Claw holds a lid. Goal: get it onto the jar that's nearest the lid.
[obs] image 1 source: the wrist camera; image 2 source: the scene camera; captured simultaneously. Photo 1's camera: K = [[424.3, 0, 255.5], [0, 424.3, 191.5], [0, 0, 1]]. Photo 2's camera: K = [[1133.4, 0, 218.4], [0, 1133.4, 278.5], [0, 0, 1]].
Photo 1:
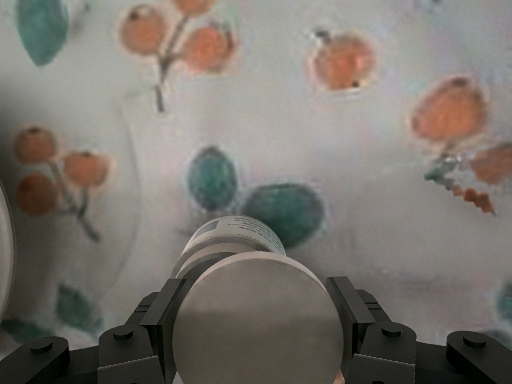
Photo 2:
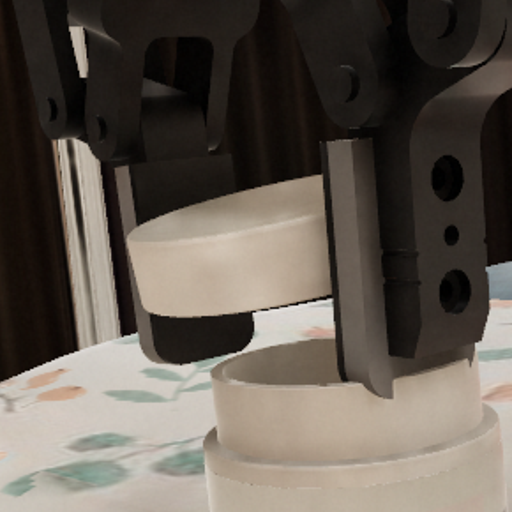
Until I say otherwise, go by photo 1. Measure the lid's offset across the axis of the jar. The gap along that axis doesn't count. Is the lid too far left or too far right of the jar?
right

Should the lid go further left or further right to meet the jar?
left

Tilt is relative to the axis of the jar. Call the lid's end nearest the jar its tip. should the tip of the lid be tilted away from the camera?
no
